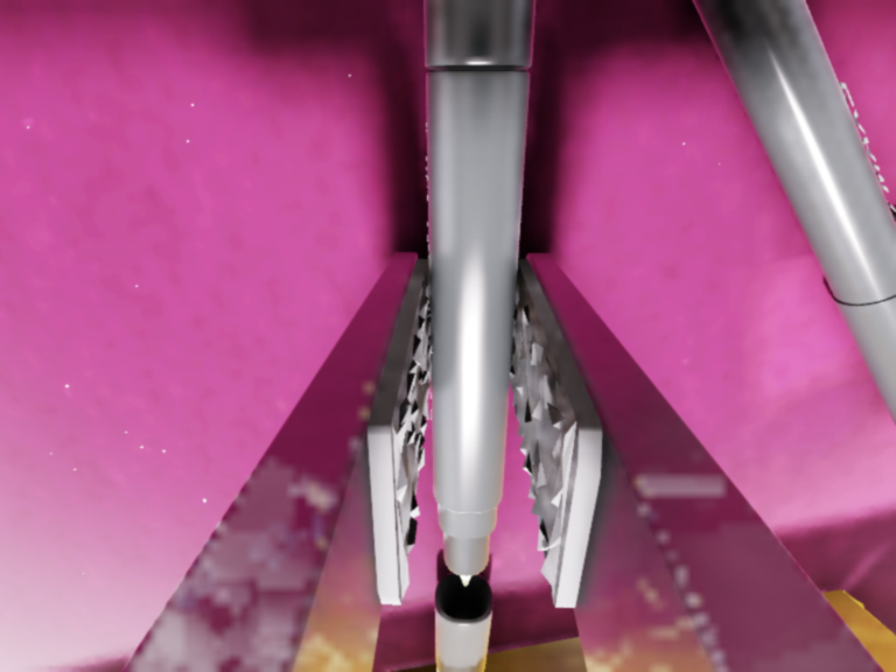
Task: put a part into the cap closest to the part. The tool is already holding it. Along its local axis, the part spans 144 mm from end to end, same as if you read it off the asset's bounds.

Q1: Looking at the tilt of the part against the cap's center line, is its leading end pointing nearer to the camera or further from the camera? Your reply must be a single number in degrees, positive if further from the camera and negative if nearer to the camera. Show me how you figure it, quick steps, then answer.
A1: Leading end at [465, 584]
50 mm back along its center line: [469, 406]
If it were straight, that would be at [475, 403]
The difference has a component of 3.6 px nearer to the camera
At about 2.81 px/mm, that's 3.6 / 2.81 = 1.3 mm
Its tail end leans asin(1.3 / 50) = 1° that way, so its leading end points further from the camera
=> +1

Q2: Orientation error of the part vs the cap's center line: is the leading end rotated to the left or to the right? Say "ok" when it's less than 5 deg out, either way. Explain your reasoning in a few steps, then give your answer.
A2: Leading end at [465, 584]
50 mm back along its center line: [469, 406]
If it were straight, that would be at [475, 403]
The difference has a component of 5.8 px to the left
At about 5.2 px/mm, that's 5.8 / 5.2 = 1.1 mm
Its tail end leans asin(1.1 / 50) = 1° that way, so its leading end points to the right
=> ok

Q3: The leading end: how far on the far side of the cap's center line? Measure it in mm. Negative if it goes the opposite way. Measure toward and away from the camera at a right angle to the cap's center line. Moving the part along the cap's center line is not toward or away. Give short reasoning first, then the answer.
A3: Leading end at [465, 584], cap at [464, 595]
Gap along the axis ≈ 0.9 mm
Pushed straight in, it lands at [465, 586]
Its miss has a component of 8.8 px further from the camera
Scale that way ≈ 3.77 px/mm
Offset = 8.8 / 3.77 = 2.3 mm
=> +2.3

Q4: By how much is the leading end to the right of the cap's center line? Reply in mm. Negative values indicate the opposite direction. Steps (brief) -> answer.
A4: Leading end at [465, 584], cap at [464, 595]
Gap along the axis ≈ 0.9 mm
Pushed straight in, it lands at [465, 586]
Its miss has a component of 0.8 px to the right
Scale that way ≈ 4.27 px/mm
Offset = 0.8 / 4.27 = 0.2 mm
=> +0.2

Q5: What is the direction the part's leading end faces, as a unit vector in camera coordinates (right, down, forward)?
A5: [0.00, 0.90, 0.44]

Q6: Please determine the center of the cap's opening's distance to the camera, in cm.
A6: 13.0 cm
